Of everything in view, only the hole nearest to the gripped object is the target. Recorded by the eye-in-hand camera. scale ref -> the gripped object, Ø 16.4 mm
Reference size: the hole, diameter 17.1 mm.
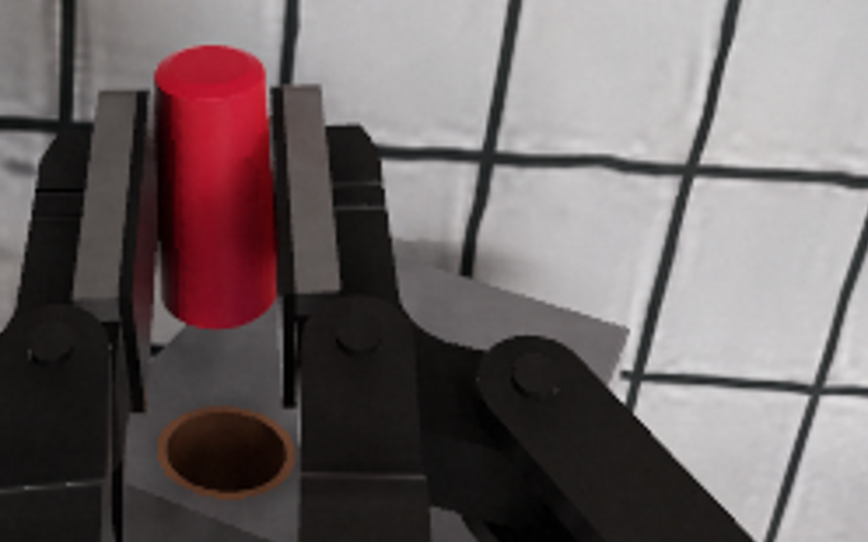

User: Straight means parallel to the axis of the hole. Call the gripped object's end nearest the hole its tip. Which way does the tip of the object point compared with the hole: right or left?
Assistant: Right
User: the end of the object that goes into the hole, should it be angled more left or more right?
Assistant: left
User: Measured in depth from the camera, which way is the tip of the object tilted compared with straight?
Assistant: Away from the camera
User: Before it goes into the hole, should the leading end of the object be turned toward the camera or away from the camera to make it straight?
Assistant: toward
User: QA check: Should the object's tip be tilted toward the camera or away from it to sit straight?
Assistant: The tip should be tilted 6° toward the camera.
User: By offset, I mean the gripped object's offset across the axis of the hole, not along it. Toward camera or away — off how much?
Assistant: 5.5 mm away from the camera.
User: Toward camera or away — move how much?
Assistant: 5.5 mm toward the camera.
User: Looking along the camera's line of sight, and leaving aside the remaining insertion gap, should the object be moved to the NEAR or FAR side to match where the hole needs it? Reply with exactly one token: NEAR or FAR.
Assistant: NEAR
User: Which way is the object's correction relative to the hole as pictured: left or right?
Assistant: Right
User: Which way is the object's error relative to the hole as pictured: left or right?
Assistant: Left
